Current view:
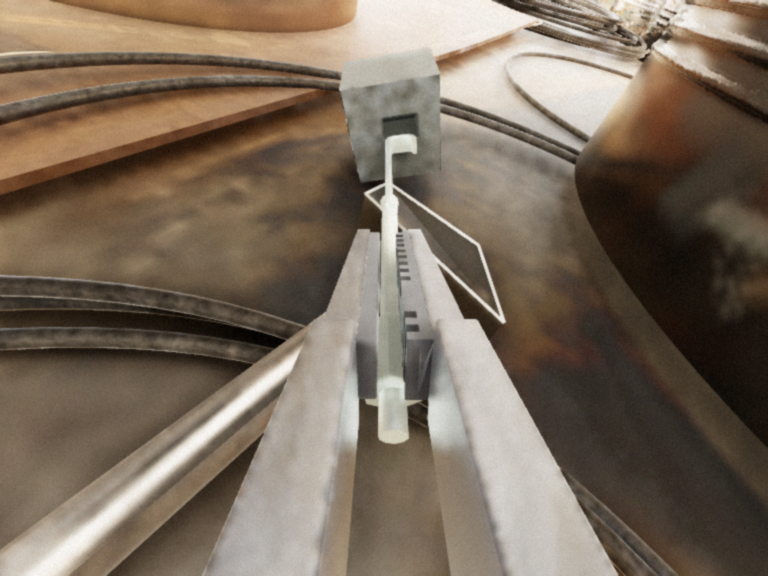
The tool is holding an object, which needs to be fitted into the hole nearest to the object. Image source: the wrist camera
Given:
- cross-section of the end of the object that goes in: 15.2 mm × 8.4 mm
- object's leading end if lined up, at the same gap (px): [400, 130]
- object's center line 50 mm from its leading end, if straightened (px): [407, 201]
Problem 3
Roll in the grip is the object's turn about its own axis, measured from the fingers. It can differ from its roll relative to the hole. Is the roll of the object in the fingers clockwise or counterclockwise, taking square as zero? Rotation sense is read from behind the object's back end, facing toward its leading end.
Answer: counterclockwise
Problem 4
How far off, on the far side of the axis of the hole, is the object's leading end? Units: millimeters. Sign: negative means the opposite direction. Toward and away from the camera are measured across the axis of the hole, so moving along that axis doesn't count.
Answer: +6.5
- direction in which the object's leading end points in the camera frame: [0.00, -0.66, 0.75]
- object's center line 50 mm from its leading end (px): [405, 185]
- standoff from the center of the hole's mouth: 2.7 mm
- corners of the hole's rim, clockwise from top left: [379, 118], [418, 112], [419, 136], [383, 142]
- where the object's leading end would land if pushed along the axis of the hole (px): [400, 140]
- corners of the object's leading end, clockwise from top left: [388, 135], [412, 132], [413, 149], [389, 152]
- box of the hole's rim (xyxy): [379, 112, 419, 142]
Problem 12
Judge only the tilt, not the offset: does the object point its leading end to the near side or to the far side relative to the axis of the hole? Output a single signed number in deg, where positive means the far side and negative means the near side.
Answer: +8
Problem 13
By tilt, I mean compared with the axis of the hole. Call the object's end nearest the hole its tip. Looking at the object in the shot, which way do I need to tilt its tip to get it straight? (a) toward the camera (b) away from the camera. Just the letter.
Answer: a
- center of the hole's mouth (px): [400, 127]
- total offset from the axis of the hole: 6.5 mm
